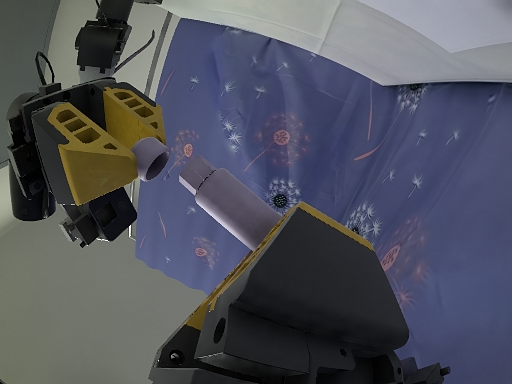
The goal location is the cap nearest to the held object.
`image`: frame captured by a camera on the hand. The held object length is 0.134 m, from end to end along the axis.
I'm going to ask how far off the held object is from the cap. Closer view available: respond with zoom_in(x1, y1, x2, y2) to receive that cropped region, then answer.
zoom_in(130, 60, 340, 270)
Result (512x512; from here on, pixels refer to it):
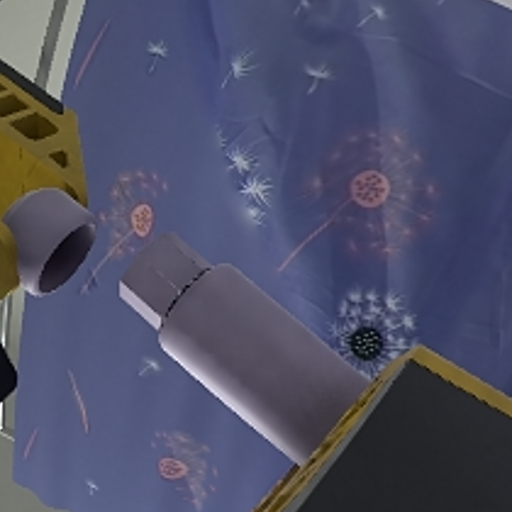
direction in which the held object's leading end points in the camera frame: [-0.77, -0.64, 0.06]
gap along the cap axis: 15.9 mm
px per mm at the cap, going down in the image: 4.7
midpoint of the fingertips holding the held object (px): [382, 421]
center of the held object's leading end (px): [147, 264]
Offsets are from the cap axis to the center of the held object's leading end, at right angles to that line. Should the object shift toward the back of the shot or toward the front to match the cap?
Toward the back
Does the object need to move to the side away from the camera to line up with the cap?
Yes
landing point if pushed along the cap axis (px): [90, 220]
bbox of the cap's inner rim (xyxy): [38, 223, 95, 293]
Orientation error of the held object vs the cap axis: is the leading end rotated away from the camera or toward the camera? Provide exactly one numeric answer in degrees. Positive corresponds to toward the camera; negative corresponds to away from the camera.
-5
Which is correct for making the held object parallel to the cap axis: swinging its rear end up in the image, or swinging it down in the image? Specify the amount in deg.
up, 4°
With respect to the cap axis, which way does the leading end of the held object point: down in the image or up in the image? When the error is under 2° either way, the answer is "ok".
up
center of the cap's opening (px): [67, 258]
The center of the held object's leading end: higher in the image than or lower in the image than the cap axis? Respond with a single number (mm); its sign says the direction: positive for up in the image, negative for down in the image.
9.3
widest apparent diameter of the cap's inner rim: 86 px
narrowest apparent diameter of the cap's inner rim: 30 px
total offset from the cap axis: 9.7 mm
